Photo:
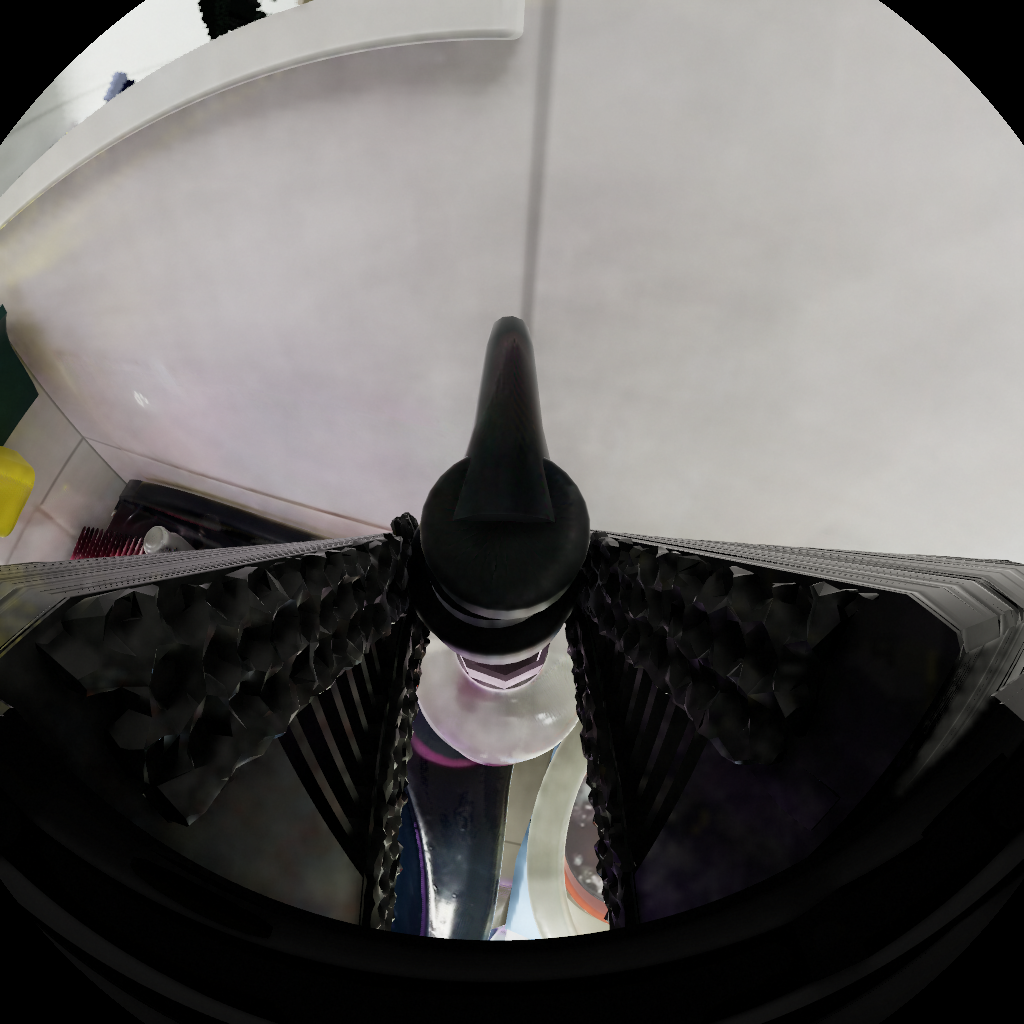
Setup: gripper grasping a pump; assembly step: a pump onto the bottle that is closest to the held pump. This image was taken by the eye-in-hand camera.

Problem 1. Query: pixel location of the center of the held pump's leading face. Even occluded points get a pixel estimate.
(495, 588)
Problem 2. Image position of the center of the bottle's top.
(502, 629)
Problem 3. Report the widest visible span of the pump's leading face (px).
149 px
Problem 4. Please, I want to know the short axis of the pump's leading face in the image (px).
146 px
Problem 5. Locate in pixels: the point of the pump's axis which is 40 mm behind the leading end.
(490, 511)
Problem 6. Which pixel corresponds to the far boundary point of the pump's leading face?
(498, 517)
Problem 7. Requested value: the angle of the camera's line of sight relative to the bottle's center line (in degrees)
15°
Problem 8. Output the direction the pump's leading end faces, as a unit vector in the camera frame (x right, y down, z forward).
[-0.02, 0.39, 0.92]
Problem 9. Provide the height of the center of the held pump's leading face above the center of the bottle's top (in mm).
19.9 mm
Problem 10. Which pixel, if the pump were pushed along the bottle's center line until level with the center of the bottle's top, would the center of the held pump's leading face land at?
(495, 616)
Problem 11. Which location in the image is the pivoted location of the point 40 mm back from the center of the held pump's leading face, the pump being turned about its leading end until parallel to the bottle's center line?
(497, 471)
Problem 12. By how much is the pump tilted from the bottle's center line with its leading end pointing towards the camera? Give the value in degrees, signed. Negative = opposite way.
-8
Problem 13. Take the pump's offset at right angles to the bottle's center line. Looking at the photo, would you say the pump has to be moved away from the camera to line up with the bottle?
No
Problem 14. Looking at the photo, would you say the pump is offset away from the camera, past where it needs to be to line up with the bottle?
Yes
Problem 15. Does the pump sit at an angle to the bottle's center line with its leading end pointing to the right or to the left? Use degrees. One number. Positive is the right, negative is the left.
1
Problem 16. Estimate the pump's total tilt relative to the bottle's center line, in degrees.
8°
